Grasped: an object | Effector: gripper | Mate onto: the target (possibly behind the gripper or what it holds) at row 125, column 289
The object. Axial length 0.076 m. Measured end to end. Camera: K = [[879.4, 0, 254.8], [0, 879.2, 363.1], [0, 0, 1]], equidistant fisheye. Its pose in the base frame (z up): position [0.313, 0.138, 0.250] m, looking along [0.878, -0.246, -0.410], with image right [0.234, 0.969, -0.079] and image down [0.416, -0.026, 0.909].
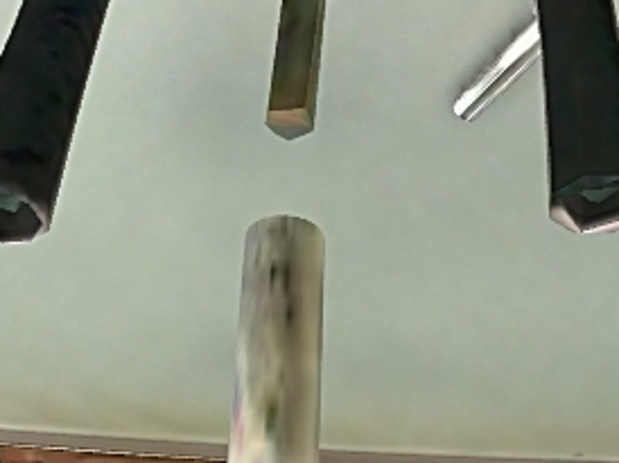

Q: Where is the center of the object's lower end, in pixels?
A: [284, 239]
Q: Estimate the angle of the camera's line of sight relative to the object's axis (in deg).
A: 54
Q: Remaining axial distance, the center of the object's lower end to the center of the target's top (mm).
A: 21.5 mm
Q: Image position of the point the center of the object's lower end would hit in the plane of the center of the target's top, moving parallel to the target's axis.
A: [292, 132]
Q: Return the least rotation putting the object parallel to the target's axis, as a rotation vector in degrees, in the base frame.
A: [2, 3, 0]
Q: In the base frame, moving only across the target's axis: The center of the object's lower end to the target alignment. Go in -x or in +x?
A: -x
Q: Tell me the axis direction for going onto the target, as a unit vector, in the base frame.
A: [0.00, 0.00, -1.00]
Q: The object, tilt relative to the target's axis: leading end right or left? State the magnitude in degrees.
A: 1° left
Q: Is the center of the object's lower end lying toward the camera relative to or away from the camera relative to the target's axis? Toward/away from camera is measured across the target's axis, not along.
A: away
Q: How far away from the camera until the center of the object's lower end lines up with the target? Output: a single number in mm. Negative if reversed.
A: -1.8
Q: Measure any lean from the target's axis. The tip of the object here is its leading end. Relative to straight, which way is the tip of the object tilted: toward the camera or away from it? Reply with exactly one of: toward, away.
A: away
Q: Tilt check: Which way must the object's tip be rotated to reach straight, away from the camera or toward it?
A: The tip must be rotated 4° toward the camera.
